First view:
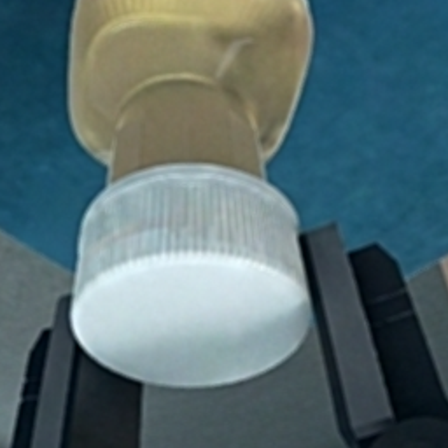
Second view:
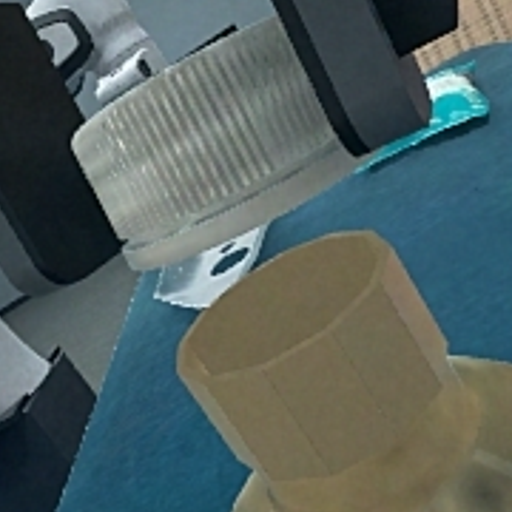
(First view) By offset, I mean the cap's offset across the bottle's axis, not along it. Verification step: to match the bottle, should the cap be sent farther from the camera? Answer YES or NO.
YES

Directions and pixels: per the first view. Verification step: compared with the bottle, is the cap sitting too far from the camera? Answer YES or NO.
NO

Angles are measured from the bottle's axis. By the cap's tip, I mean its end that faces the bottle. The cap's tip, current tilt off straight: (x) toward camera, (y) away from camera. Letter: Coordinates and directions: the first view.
y
